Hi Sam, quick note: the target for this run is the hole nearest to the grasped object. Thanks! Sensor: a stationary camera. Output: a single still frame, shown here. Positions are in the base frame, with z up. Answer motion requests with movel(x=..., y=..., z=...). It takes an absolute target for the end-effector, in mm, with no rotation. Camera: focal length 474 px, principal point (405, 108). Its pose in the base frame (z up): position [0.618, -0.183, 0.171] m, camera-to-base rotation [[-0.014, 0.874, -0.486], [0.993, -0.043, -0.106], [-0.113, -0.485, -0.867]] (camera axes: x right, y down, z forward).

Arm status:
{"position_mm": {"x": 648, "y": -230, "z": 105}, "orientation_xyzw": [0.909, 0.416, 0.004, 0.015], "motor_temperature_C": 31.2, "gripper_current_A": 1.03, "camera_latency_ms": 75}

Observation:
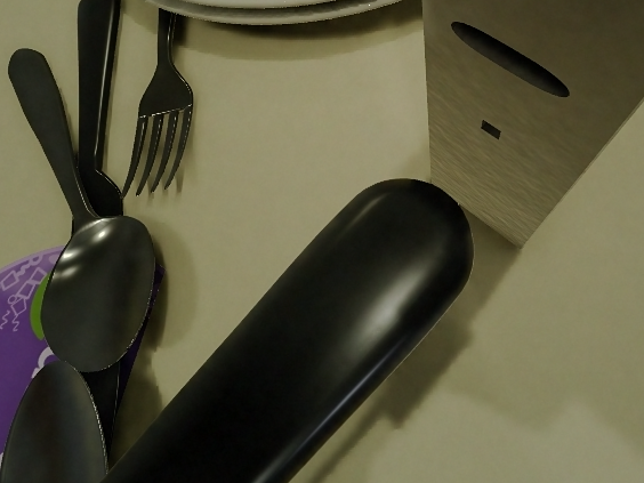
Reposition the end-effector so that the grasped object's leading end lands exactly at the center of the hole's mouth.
movel(x=626, y=-219, z=109)

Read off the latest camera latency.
75 ms
